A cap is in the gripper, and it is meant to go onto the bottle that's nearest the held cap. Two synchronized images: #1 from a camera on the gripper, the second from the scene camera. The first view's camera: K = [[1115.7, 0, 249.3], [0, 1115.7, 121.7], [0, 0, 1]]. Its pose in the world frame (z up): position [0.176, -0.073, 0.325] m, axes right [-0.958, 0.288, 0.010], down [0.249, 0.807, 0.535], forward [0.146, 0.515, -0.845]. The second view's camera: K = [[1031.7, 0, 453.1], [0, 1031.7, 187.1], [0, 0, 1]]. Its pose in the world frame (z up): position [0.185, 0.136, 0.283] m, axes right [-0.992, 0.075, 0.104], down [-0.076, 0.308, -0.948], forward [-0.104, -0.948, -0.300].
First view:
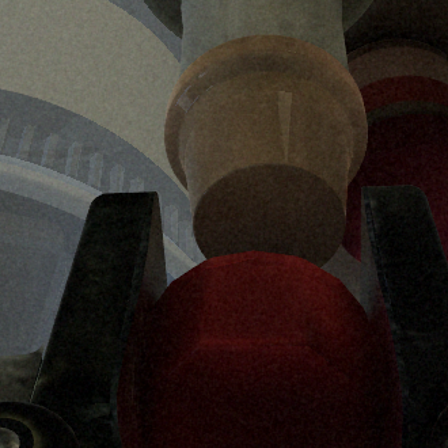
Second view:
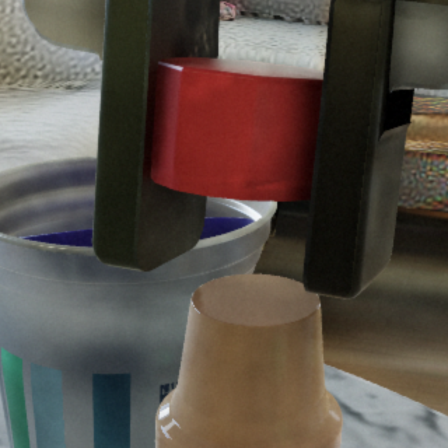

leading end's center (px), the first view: (258, 350)
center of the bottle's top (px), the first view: (269, 226)
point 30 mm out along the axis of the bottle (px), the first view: (277, 426)
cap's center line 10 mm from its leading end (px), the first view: (258, 413)
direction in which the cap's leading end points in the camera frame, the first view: [0.00, -0.41, 0.91]
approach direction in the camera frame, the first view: [-0.01, -0.54, 0.84]
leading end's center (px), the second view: (243, 182)
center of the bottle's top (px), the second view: (256, 298)
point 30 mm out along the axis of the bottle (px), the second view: (267, 86)
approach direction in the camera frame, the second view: [-0.10, 0.95, 0.30]
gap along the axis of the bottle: 17 mm
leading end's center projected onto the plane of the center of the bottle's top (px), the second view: (238, 303)
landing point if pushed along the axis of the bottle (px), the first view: (255, 244)

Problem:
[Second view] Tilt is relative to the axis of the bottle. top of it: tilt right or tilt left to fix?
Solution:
left

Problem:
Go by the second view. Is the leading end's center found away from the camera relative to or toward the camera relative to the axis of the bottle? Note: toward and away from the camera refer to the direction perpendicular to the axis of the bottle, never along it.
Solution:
toward

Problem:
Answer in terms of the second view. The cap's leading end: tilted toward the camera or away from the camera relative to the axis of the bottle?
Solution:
toward
